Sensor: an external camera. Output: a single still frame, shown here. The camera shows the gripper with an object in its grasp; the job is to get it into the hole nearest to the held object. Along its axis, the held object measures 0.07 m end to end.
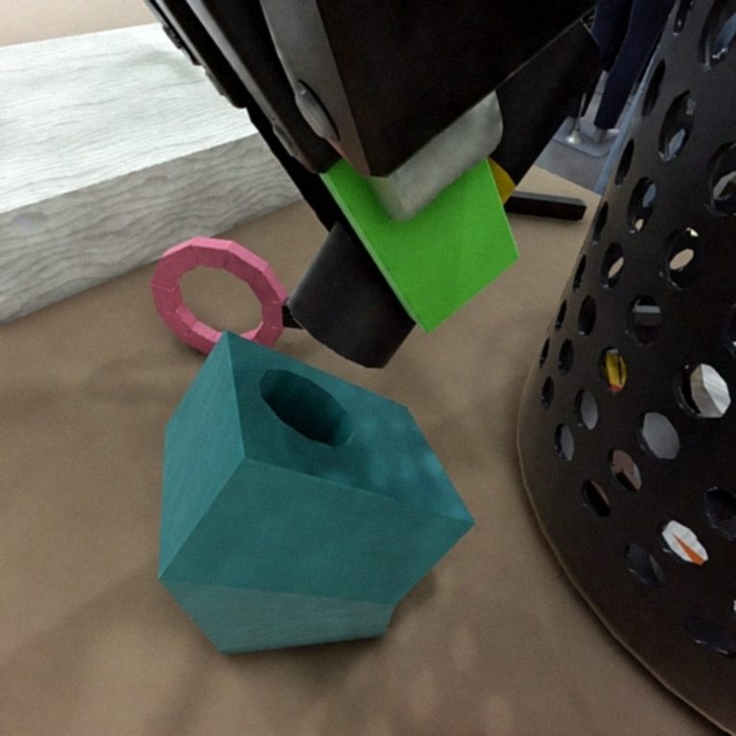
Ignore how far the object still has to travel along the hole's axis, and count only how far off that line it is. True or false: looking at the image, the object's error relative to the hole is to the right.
False
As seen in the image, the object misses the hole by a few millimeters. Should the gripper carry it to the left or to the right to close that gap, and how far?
To the right, 4.3 mm
